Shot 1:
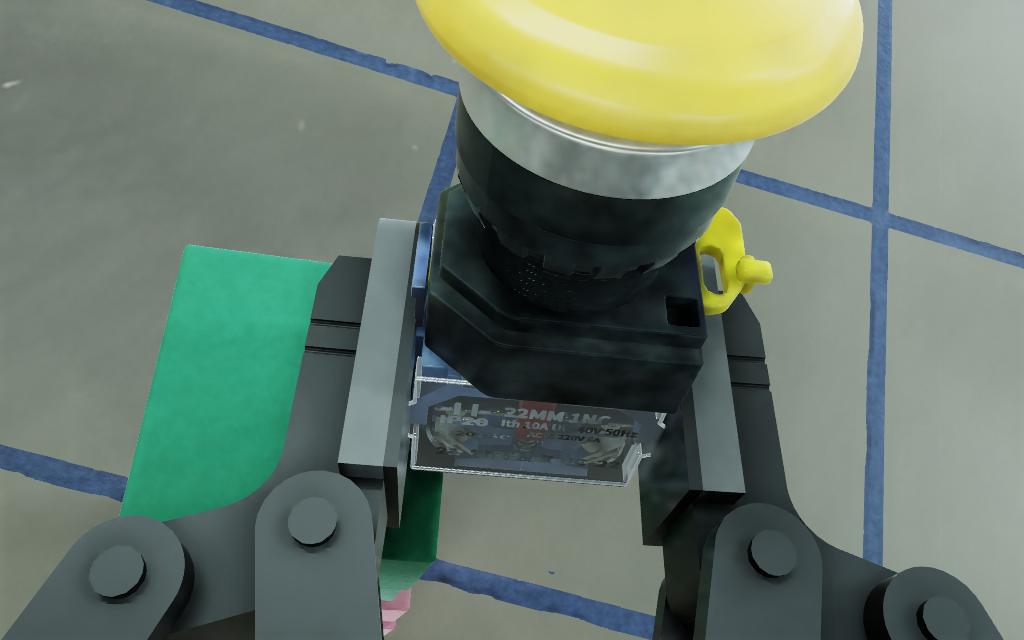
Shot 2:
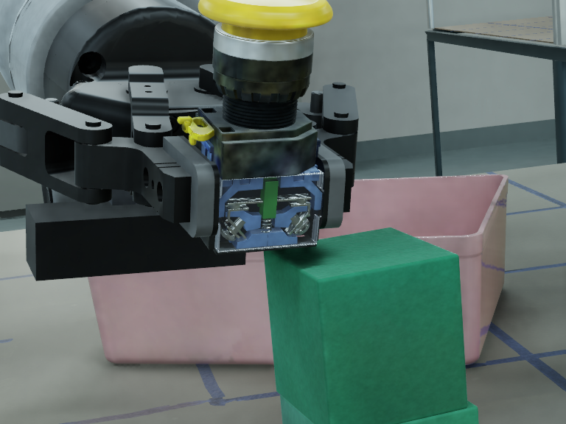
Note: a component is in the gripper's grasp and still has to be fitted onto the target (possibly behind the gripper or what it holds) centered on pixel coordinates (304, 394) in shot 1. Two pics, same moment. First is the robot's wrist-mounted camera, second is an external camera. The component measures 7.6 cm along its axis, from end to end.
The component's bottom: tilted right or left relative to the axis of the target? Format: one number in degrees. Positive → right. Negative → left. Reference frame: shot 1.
+6
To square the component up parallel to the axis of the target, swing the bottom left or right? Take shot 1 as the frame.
left
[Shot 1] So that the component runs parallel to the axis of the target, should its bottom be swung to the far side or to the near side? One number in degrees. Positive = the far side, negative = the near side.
+12
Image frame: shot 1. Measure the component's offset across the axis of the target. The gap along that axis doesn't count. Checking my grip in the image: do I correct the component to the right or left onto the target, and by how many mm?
Left, 33.4 mm
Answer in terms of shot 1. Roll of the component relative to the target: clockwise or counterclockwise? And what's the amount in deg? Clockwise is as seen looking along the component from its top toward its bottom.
1° clockwise
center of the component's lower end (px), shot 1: [521, 402]
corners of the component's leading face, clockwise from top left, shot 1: [416, 322], [627, 343], [637, 490], [398, 471]
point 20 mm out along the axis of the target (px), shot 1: [298, 350]
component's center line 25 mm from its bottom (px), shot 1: [546, 305]
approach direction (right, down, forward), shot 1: [-0.19, 0.39, 0.90]
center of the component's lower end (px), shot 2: [254, 234]
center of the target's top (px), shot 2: [357, 251]
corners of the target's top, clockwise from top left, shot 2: [261, 248], [391, 226], [460, 253], [317, 279]
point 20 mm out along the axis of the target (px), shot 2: [352, 189]
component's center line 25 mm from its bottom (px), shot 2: [258, 158]
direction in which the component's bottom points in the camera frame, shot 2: [-0.06, 0.92, 0.38]
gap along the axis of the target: 10.7 mm
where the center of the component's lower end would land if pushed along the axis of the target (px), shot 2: [257, 267]
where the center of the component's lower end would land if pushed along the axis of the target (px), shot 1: [508, 421]
